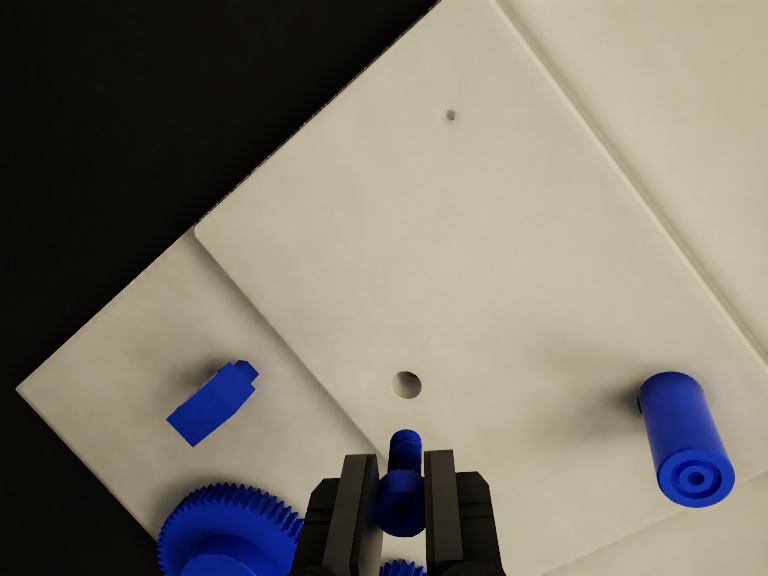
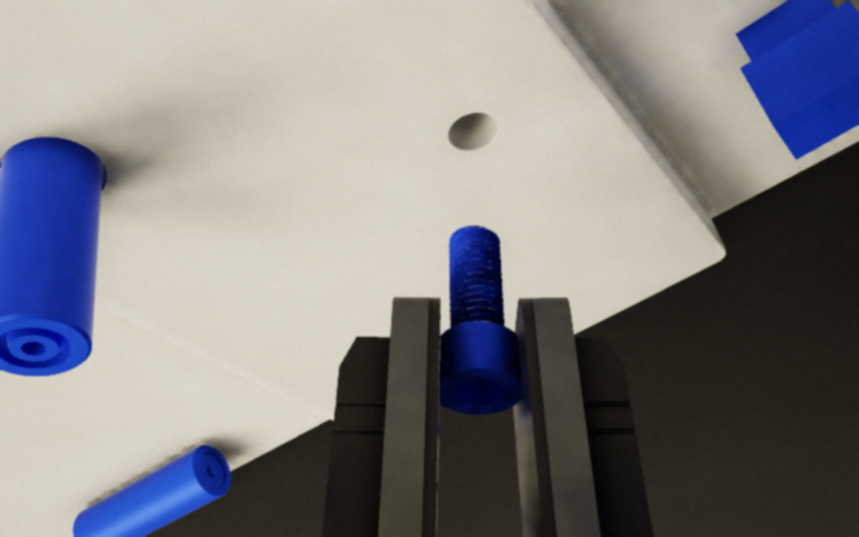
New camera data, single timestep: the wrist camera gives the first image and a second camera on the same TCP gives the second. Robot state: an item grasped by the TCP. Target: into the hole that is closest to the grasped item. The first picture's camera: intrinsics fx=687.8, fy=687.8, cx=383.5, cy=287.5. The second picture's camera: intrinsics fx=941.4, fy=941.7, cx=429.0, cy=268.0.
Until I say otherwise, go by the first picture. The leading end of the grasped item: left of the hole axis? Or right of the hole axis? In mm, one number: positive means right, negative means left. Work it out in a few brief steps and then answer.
Leading end at (406,442), hole at (406,385)
Gap along the axis ≈ 26.9 mm
Pushed straight in, it lands at (424,393)
Its miss has a component of 20.0 px right
Scale that way ≈ 3.41 px/mm
Offset = 20.0 / 3.41 = 5.9 mm
Answer: +5.9
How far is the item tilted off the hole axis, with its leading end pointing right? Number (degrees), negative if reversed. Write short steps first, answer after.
Leading end at (406,442)
20 mm back along its center line: (403,491)
If it were straight, that would be at (388,489)
The difference has a component of 14.4 px right
At about 4.34 px/mm, that's 14.4 / 4.34 = 3.3 mm
Its tail end leans asin(3.3 / 20) = 9° that way, so its leading end points left
Answer: -9
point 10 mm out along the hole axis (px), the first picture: (398,401)
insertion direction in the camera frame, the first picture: [0.23, -0.34, 0.91]
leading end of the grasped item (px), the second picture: (474,240)
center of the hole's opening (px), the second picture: (473,132)
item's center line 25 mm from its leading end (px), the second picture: (479,372)
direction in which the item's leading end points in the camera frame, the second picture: [0.00, -0.77, 0.63]
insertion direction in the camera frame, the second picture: [-0.17, -0.78, 0.61]
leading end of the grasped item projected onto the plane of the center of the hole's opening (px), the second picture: (444,126)
